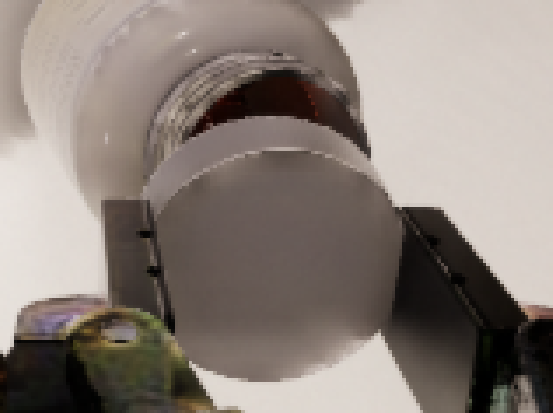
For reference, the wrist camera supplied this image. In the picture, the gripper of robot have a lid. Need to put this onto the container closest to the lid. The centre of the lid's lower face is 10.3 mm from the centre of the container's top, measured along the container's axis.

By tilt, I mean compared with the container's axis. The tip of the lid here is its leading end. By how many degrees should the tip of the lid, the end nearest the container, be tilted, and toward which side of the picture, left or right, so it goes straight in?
11° to the left
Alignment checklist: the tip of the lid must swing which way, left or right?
left
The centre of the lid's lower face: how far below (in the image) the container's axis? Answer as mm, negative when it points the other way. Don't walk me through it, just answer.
6.2
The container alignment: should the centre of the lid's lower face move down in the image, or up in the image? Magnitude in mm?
6.2 mm up
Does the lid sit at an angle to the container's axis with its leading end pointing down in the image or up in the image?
Up
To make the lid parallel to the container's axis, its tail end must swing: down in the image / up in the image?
Up
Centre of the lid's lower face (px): [261, 233]
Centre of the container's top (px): [272, 174]
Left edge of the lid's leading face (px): [132, 230]
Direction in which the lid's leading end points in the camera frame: [-0.01, -0.39, 0.92]
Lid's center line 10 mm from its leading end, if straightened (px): [285, 256]
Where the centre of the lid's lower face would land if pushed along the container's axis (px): [238, 212]
